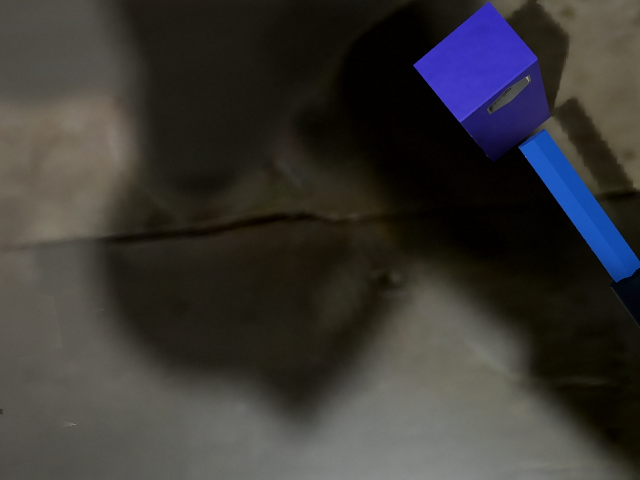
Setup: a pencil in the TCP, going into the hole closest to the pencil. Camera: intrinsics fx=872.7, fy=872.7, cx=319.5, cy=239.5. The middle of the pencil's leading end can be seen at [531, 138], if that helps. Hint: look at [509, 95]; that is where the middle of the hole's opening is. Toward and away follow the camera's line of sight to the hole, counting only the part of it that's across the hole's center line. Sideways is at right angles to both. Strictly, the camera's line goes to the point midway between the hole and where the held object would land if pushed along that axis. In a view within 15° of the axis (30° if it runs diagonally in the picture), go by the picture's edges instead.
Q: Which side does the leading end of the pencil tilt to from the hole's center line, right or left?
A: Right

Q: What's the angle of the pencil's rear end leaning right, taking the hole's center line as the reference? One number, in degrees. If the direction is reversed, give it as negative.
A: -4

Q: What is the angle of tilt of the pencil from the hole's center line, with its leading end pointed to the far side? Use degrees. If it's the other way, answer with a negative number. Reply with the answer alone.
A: -15

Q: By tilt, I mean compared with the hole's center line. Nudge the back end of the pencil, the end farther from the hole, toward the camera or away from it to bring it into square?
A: Toward the camera

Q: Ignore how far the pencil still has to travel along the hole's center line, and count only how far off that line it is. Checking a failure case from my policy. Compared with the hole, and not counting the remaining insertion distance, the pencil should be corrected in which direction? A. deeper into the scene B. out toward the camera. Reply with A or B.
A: A

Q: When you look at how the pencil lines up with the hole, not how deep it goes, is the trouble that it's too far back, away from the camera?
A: No
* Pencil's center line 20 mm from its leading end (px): [575, 199]
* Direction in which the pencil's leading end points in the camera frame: [-0.59, -0.80, -0.06]
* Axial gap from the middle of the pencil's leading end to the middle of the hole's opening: 13.9 mm
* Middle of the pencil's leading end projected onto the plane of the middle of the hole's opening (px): [498, 99]
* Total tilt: 16°
